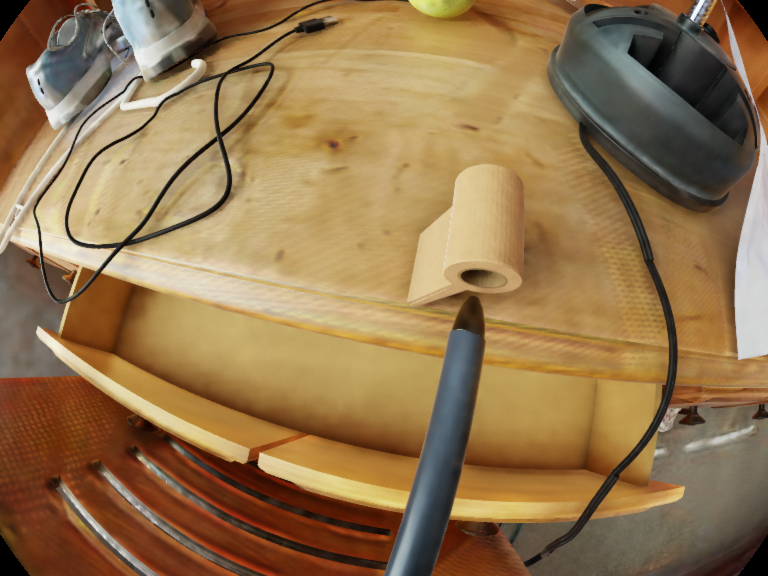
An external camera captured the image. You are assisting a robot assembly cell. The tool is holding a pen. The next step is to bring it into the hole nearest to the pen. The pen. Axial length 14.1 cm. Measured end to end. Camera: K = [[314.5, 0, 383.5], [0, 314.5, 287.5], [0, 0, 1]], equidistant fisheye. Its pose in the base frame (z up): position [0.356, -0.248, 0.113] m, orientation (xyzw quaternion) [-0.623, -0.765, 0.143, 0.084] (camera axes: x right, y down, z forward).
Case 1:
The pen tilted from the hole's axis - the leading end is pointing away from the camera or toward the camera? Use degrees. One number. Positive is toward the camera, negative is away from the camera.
-13

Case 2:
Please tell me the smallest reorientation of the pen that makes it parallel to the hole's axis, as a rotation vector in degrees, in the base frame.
[0, 13, 3]

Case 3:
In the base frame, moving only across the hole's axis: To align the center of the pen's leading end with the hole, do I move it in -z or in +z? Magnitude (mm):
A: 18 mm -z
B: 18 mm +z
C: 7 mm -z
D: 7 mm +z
D

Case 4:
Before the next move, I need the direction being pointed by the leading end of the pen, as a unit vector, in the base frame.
[-0.97, 0.06, -0.22]

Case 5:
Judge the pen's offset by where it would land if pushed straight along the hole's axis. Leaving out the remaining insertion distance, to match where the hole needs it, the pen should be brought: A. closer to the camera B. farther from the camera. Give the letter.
A
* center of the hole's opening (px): (482, 278)
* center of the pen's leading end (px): (473, 297)
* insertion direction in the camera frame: [0.21, -0.93, 0.31]
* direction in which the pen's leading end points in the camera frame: [0.27, -0.82, 0.50]
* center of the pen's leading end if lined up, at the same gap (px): (481, 290)
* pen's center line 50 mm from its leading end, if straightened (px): (439, 480)
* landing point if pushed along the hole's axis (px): (474, 287)
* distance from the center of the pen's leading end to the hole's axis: 7 mm
